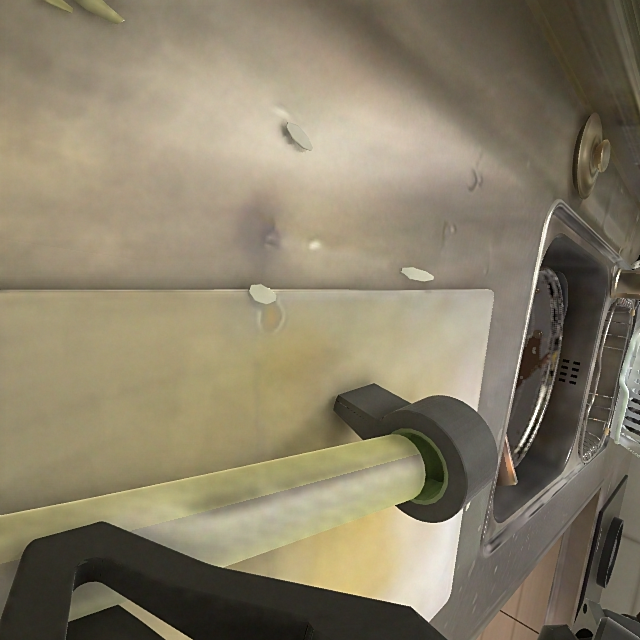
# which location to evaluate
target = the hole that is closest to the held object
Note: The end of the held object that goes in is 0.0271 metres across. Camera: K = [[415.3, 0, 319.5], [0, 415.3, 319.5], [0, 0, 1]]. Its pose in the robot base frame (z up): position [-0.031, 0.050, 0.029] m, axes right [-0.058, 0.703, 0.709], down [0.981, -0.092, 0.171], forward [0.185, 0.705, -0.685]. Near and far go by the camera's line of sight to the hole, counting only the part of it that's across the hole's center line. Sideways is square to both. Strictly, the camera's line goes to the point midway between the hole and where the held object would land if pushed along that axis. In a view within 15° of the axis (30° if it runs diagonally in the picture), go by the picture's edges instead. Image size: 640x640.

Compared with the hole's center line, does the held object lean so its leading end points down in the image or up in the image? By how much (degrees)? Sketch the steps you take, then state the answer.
Leading end at (399, 466)
50 mm back along its center line: (309, 488)
If it were straight, that would be at (316, 516)
The difference has a component of 27.0 px up in the image
At about 3.1 px/mm, that's 27.0 / 3.1 = 8.7 mm
Its back end leans asin(8.7 / 50) = 10° that way, so its leading end points down in the image
Answer: Down, 10°
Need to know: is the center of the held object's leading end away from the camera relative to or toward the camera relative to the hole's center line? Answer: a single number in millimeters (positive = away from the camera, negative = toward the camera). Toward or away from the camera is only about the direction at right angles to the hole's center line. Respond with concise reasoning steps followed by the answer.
Leading end at (399, 466), hole at (413, 466)
Gap along the axis ≈ 2.6 mm
Pushed straight in, it lands at (403, 464)
Its miss has a component of 7.8 px away from the camera
Scale that way ≈ 1.78 px/mm
Offset = 7.8 / 1.78 = 4.4 mm
Answer: 4.4
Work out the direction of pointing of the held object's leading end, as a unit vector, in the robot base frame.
[0.15, 0.98, 0.10]
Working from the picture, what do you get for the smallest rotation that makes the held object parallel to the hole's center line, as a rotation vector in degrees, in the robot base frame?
[-6, 0, 9]
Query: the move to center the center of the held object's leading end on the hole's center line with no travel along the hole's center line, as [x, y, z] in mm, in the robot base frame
[-1.4, 0.0, 5.0]
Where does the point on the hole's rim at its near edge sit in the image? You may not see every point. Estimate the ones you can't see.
(436, 451)
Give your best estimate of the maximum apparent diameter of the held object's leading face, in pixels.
67 px
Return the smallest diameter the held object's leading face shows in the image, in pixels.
48 px
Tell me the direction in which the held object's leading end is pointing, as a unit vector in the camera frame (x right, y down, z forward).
[0.75, 0.08, 0.66]
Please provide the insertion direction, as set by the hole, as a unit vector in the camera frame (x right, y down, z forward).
[0.70, -0.09, 0.71]
